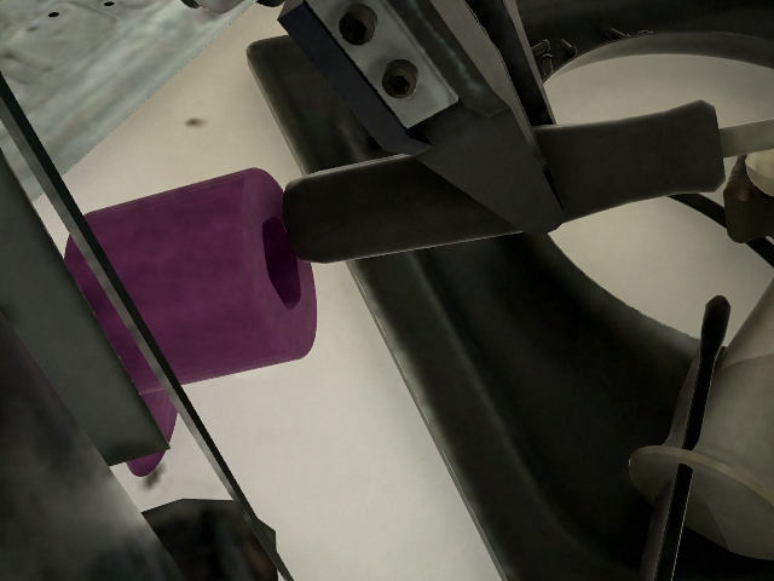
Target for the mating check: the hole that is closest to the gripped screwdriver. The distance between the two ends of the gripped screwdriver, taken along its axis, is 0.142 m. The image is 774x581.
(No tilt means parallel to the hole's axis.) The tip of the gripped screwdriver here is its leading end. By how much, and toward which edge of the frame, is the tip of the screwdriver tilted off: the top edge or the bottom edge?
4° toward the top edge

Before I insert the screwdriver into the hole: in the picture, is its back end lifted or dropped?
Dropped

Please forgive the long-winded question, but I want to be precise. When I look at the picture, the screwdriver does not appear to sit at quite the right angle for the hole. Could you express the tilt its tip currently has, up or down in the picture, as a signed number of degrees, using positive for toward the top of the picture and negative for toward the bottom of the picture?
+4°

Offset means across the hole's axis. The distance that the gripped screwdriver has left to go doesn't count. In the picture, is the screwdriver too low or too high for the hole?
It's too high in the picture.

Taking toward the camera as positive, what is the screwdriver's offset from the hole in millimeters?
-5 mm

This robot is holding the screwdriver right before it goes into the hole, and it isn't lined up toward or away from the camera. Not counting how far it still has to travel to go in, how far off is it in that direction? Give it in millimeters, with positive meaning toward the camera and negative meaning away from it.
-5 mm

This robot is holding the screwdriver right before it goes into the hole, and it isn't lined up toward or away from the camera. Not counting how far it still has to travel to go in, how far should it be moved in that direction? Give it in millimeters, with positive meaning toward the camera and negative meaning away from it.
+5 mm

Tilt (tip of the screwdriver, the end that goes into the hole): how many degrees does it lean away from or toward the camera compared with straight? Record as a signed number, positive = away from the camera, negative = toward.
7°
